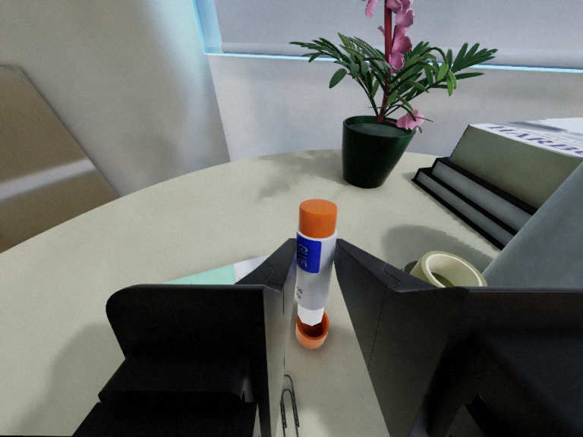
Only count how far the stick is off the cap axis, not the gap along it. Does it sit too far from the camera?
Yes.
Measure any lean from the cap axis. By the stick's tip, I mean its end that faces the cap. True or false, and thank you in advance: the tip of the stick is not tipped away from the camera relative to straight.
True
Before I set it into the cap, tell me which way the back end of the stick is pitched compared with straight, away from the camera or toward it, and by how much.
Away from the camera by 14°
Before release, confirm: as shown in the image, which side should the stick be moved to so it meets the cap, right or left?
Right
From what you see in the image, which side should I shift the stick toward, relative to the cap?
The right
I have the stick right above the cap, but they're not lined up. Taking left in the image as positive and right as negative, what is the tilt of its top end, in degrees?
5°
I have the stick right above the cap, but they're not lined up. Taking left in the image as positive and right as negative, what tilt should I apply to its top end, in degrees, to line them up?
-5°
